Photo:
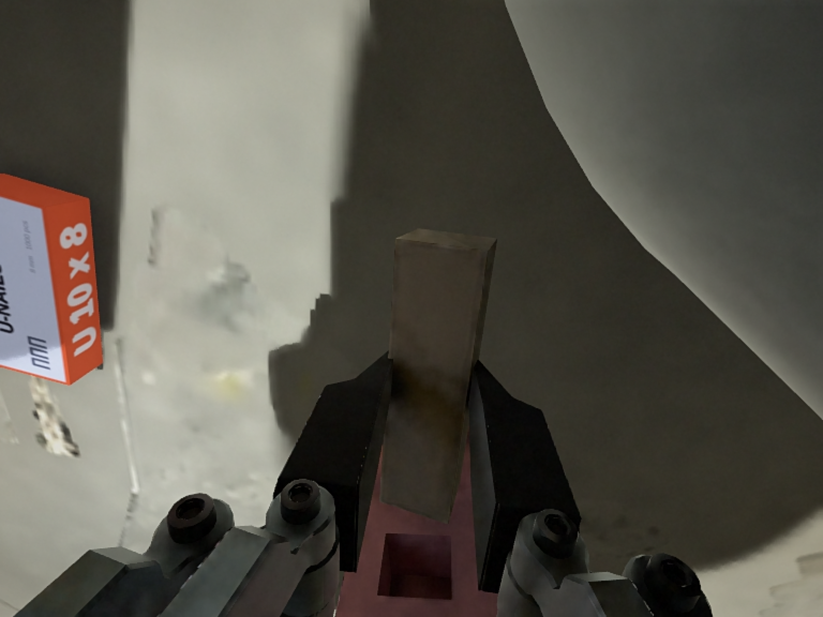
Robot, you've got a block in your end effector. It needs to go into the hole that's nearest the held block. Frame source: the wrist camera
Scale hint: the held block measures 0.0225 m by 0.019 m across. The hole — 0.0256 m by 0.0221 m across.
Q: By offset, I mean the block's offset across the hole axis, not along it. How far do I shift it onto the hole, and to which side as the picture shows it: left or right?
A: 4 mm to the left
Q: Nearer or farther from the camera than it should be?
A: farther
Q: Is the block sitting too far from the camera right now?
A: Yes
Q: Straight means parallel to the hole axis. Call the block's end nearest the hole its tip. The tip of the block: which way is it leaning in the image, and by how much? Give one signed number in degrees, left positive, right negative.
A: 8°
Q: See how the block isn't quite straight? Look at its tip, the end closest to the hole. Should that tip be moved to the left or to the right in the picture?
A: Right
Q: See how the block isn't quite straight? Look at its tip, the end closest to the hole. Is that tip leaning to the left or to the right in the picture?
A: Left
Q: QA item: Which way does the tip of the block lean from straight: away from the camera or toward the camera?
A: The tip leans 6° toward the camera.
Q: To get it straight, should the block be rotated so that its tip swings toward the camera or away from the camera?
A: Away from the camera
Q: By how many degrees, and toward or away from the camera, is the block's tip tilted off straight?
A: 6 degrees, toward the camera.
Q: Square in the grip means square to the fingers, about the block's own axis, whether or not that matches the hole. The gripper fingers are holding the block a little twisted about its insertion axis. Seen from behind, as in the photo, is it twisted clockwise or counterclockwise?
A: Clockwise
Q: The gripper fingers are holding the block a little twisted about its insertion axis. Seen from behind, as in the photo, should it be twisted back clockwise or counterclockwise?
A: Counterclockwise
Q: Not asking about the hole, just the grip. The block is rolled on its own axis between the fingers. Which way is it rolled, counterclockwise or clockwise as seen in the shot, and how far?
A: Clockwise, 13°
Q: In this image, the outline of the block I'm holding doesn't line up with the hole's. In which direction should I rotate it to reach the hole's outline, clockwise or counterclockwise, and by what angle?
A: Counterclockwise, 14°.
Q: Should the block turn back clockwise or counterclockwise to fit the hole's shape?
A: counterclockwise
